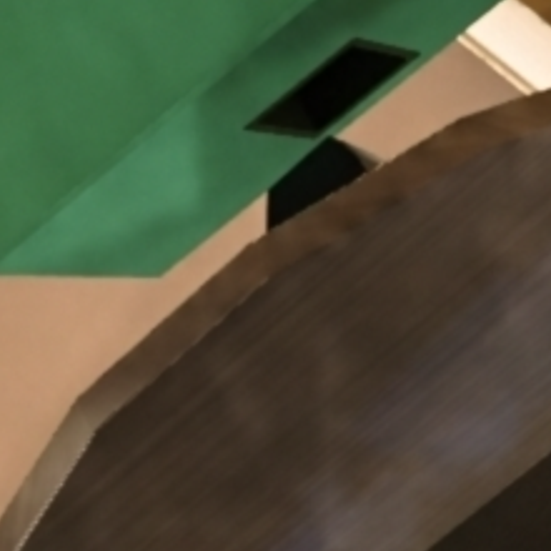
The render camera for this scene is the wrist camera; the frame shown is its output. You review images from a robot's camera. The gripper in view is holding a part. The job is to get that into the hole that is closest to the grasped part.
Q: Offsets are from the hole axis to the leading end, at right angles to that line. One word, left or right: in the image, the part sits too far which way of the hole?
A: left

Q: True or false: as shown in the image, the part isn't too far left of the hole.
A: False

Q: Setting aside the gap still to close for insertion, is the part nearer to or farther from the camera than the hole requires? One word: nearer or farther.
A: nearer

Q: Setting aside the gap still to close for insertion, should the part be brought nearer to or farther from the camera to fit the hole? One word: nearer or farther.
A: farther

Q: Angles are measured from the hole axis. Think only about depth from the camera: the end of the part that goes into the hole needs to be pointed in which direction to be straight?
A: Toward the camera

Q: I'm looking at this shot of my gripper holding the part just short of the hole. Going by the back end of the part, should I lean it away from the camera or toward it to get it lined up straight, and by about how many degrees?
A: Away from the camera, 11°
